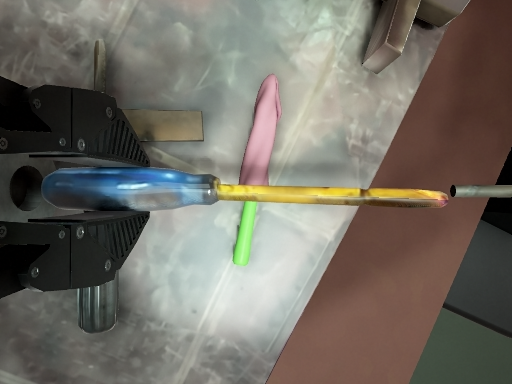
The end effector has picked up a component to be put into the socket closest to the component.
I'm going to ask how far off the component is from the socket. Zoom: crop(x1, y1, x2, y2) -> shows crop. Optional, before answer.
crop(0, 80, 210, 290)
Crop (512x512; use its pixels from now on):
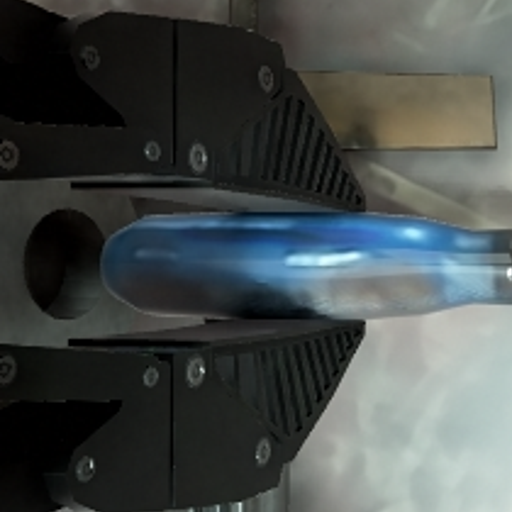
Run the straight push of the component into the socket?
No. Swing the component's back end 2° nearer to the camera, pivoting on its leading end. Move the component 4.3 mm nearer to the camera. Then guide it straight in.
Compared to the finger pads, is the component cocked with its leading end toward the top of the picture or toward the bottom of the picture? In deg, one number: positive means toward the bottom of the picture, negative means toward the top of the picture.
-1
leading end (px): (118, 264)
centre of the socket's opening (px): (68, 264)
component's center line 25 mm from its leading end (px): (221, 266)
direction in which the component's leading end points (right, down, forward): [-1.00, -0.02, 0.08]
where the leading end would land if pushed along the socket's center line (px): (83, 264)
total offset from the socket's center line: 4.3 mm
